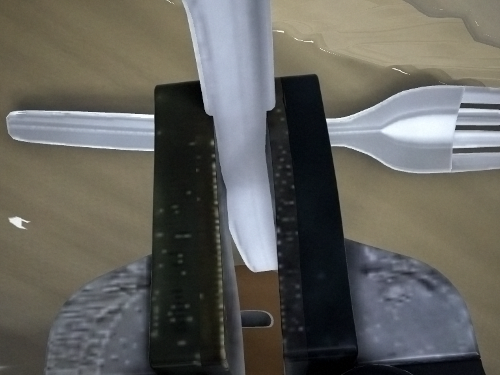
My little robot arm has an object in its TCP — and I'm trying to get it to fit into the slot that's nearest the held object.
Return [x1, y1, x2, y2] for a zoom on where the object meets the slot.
[140, 125, 390, 375]
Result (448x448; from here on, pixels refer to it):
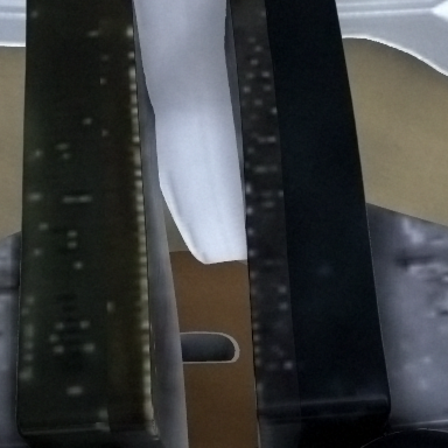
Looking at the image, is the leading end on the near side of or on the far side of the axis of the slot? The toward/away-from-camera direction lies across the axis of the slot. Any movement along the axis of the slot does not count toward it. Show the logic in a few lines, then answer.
Leading end at (228, 256), slot at (195, 347)
Gap along the axis ≈ 19.6 mm
Pushed straight in, it lands at (210, 333)
Its miss has a component of 17.4 px to the far side
Scale that way ≈ 6.01 px/mm
Offset = 17.4 / 6.01 = 2.9 mm
Answer: Far side
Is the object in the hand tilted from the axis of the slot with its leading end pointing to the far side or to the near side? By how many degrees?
20° to the far side
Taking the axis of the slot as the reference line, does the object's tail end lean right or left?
Left
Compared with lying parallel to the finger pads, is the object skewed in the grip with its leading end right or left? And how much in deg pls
3° right
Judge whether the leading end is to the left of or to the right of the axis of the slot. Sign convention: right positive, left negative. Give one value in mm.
+1.7
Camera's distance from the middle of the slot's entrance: 15.2 cm
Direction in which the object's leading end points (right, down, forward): [0.10, 0.43, 0.90]
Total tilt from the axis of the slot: 21°
